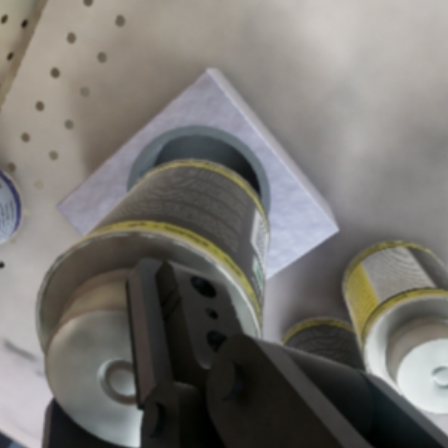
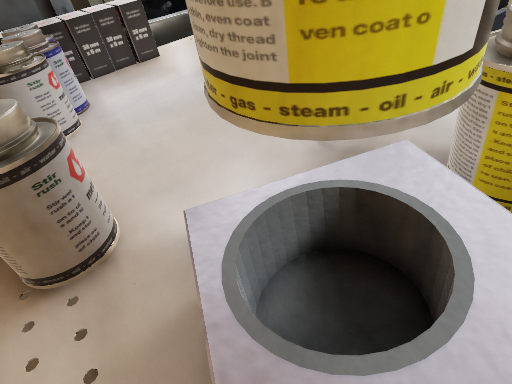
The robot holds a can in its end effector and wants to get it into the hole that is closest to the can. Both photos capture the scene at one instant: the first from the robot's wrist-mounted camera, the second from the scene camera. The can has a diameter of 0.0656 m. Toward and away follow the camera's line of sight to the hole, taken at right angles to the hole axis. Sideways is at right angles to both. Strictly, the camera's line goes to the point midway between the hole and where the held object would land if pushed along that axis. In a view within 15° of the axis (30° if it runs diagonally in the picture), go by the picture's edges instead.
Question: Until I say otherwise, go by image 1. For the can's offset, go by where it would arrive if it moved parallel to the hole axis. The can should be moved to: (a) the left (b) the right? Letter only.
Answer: a
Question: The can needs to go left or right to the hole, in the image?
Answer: Left
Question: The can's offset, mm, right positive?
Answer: 6.6 mm
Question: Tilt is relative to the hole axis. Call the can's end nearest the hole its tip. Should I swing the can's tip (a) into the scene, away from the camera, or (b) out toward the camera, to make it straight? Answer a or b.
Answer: a
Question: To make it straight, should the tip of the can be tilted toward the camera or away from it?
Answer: The tip should be tilted 3° away from the camera.
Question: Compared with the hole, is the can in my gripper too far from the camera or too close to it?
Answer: It's too close to the camera.
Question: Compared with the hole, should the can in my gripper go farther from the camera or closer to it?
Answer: It should go farther from the camera.
